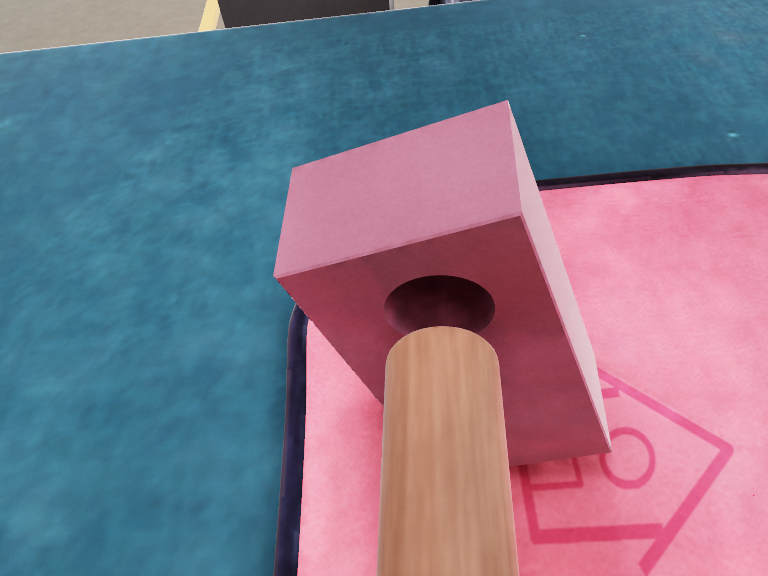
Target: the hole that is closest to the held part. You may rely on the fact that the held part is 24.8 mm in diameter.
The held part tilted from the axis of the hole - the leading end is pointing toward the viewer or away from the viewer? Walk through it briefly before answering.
Leading end at (441, 356)
30 mm back along its center line: (444, 479)
If it were straight, that would be at (444, 485)
The difference has a component of 5.1 px toward the viewer
At about 2.1 px/mm, that's 5.1 / 2.1 = 2.4 mm
Its tail end leans asin(2.4 / 30) = 5° that way, so its leading end points away from the viewer
So: away
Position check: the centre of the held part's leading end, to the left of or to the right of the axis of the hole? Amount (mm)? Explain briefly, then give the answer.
Leading end at (441, 356), hole at (439, 310)
Gap along the axis ≈ 12.4 mm
Pushed straight in, it lands at (440, 312)
Its miss has a component of 1.7 px to the right
Scale that way ≈ 4.28 px/mm
Offset = 1.7 / 4.28 = 0.4 mm
So: 0.4 mm right
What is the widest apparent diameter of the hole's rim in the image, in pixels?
112
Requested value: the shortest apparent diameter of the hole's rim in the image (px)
67
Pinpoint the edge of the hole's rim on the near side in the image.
(438, 275)
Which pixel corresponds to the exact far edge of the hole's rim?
(439, 342)
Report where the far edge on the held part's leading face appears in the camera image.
(442, 388)
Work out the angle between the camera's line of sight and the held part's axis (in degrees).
52
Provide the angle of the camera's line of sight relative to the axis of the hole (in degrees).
53
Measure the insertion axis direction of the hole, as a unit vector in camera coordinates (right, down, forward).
[0.04, -0.78, 0.63]
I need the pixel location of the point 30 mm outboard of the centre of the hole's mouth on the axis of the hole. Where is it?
(441, 426)
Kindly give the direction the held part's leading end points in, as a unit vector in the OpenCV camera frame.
[0.04, -0.72, 0.69]
